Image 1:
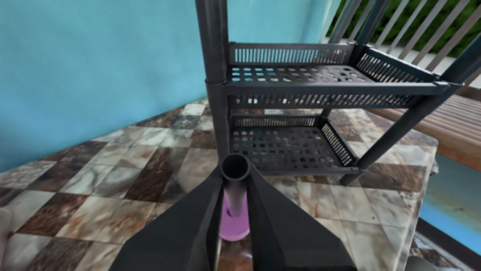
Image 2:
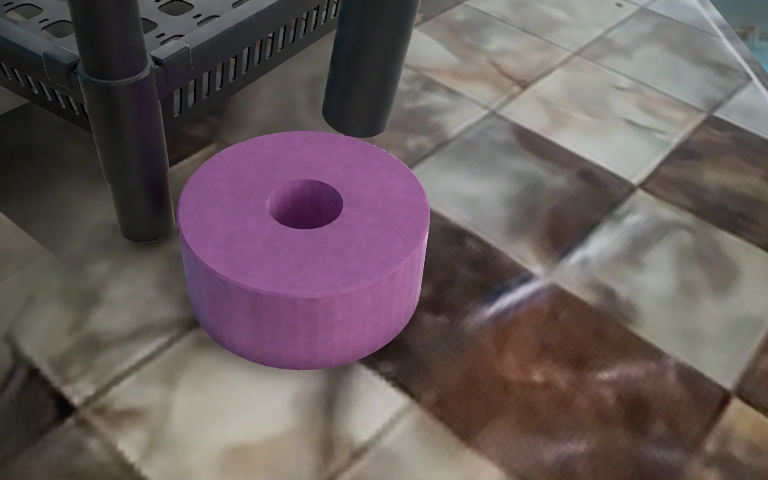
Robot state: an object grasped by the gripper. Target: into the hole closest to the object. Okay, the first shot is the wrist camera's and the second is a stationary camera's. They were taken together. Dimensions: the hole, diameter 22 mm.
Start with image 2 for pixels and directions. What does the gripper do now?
Tilt the object's rear end 8 degrees to the left and 6 degrees further from the camera, pivoting on its lower end. Move the object 13.3 mm to the left and 3.5 mm further from the camera. Then push it straight in.
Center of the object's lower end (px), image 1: (236, 210)
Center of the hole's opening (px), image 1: (232, 209)
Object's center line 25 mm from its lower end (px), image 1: (235, 206)
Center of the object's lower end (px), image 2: (355, 114)
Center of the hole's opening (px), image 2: (305, 203)
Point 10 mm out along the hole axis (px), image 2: (304, 176)
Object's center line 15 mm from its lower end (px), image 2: (366, 67)
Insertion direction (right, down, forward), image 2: [-0.06, 0.72, 0.69]
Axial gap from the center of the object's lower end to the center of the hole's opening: 33.6 mm
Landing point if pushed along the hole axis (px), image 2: (351, 212)
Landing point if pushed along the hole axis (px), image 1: (236, 218)
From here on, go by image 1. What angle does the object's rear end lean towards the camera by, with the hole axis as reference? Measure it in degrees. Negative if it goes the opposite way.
9
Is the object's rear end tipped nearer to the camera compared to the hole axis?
Yes
